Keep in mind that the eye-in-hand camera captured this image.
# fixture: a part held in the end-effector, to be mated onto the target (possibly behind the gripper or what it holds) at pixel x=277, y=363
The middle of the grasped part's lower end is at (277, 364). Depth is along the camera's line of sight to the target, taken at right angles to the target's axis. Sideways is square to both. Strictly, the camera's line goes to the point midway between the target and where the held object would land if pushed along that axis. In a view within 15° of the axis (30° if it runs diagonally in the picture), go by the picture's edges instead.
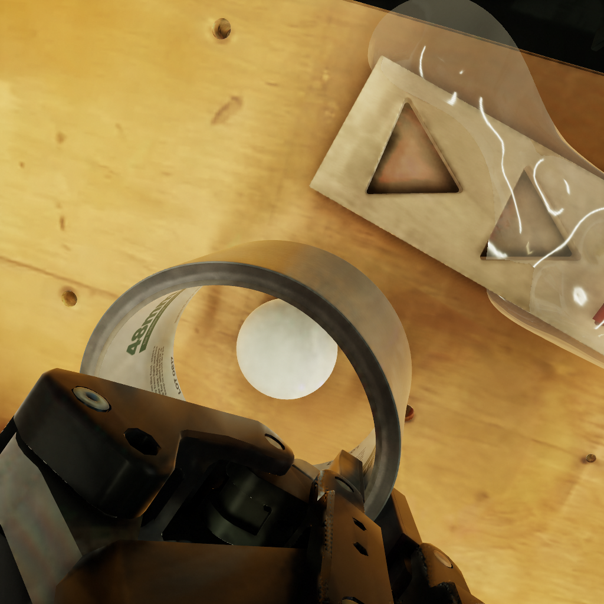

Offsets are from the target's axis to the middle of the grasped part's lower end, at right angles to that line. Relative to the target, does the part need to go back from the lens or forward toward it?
Back from the lens, 1.9 mm.
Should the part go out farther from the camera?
Yes
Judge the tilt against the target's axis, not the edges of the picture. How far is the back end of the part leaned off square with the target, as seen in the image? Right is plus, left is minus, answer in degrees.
-4°
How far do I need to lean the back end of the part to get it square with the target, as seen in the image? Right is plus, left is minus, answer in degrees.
4°
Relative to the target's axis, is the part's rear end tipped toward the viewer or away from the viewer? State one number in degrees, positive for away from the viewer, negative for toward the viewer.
4
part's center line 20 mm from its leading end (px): (259, 384)
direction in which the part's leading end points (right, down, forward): [0.25, -0.21, 0.94]
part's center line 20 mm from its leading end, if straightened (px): (265, 383)
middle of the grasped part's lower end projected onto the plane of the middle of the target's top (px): (280, 359)
